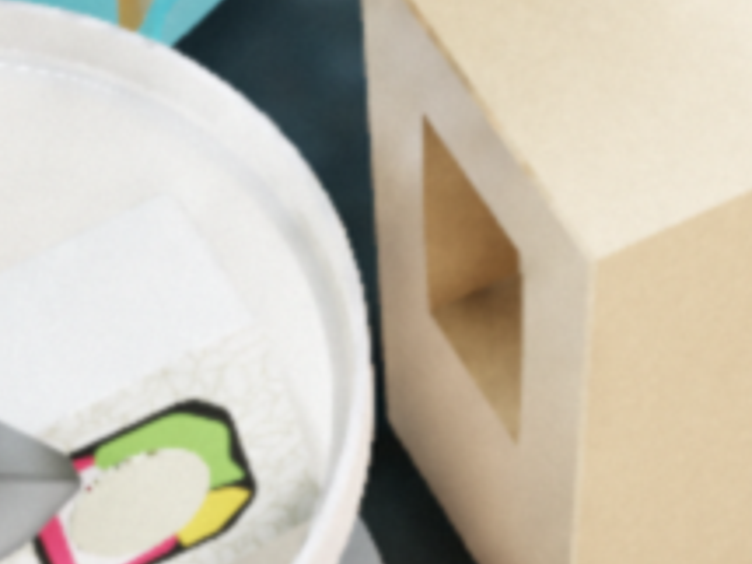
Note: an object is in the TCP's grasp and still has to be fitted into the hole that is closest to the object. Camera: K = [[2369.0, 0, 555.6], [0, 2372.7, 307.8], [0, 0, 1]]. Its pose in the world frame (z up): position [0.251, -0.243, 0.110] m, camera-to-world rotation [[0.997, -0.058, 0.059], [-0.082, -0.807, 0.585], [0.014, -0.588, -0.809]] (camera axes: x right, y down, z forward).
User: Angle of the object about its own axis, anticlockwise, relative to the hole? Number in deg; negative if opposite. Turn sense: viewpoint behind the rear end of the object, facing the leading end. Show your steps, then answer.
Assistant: Across its leading end, its midline runs from x=214, y=289 to x=296, y=418
Matched to the hole, that would run from x=212, y=284 to x=298, y=424
So it's rolled about 6° anticlockwise
So: 6
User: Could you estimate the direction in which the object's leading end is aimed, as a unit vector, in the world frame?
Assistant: [0.90, 0.43, 0.10]
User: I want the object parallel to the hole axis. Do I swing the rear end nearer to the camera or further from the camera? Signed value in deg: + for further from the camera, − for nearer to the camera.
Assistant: -5
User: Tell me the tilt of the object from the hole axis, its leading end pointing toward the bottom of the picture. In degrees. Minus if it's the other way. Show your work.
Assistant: Leading end at x=254, y=352
20 mm back along its center line: x=88, y=439
If it were straight, that would be at x=84, y=428
The difference has a component of 11.6 px toward the bottom of the picture
At about 9.37 px/mm, that's 11.6 / 9.37 = 1.2 mm
Its rear end leans asin(1.2 / 20) = 3° that way, so its leading end points toward the top of the picture
So: -3
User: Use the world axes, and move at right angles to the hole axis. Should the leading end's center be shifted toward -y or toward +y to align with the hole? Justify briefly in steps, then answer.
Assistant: Move toward the bottom of the picture ≈ 3.1 mm, along [0.35, -0.75, -0.55]
Move further from the camera ≈ -2.2 mm, along [-0.24, 0.50, -0.83]
y: 3.1 × -0.75 + -2.2 × 0.5 = -3.4 mm
So: -y
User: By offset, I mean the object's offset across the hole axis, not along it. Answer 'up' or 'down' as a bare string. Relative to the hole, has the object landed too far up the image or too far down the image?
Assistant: up
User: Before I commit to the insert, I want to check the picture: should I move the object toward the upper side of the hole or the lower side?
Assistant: Move it toward the lower side in the picture.
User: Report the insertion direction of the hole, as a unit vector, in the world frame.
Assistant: [0.91, 0.43, 0.00]
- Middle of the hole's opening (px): x=472, y=286
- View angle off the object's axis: 84 degrees
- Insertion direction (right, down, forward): [0.87, -0.40, 0.30]
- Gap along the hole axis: 25.0 mm
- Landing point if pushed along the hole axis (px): x=455, y=263
